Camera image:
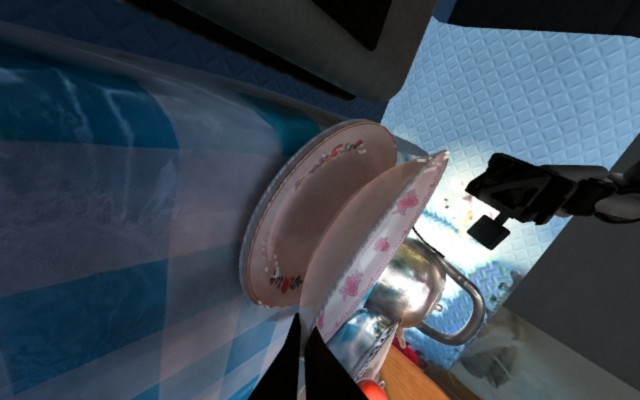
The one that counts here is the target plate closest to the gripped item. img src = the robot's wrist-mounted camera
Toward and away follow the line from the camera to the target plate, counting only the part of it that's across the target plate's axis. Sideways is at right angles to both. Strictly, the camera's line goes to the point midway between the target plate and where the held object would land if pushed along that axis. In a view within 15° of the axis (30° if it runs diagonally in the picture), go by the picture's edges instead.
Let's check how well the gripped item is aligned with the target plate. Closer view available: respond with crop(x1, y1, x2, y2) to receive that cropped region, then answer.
crop(170, 40, 530, 400)
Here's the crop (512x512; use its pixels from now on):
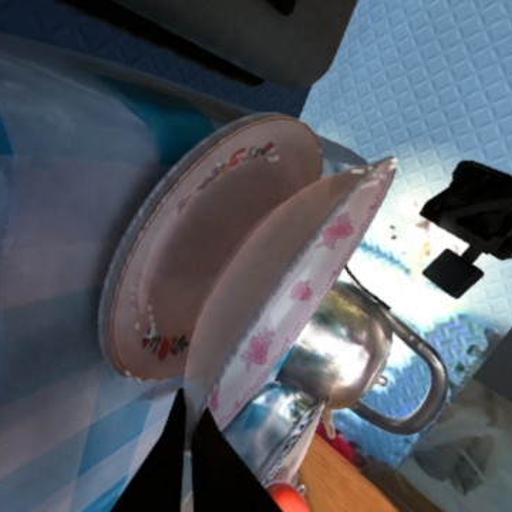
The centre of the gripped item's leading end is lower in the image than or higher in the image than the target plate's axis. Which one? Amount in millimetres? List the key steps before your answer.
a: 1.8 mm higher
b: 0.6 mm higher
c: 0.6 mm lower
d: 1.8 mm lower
Leading end at (253, 273), target plate at (237, 265)
Gap along the axis ≈ 10.3 mm
Pushed straight in, it lands at (240, 264)
Its miss has a component of 2.9 px toward the top of the picture
Scale that way ≈ 1.64 px/mm
Offset = 2.9 / 1.64 = 1.8 mm
=> a
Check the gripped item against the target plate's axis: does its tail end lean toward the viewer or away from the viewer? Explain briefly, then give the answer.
If it were straight, the gripped item would be seen about 68° from end-on
It's seen about 74° from end-on
Its tail end leans 74 - 68 = 6° away from the viewer, so its leading end points toward the viewer
=> Away
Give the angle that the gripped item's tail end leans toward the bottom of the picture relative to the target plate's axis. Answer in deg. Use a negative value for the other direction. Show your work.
Leading end at (253, 273)
30 mm back along its center line: (296, 304)
If it were straight, that would be at (295, 302)
The difference has a component of 0.9 px toward the bottom of the picture
At about 1.81 px/mm, that's 0.9 / 1.81 = 0.5 mm
Its tail end leans asin(0.5 / 30) = 1° that way, so its leading end points toward the top of the picture
=> 1
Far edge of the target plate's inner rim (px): (272, 289)
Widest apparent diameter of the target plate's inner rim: 281 px
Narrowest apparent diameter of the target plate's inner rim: 131 px
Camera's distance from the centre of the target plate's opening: 19.5 cm
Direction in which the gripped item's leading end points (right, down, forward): [-0.74, -0.51, 0.44]
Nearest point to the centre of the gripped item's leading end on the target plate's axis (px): (250, 274)
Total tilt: 7°
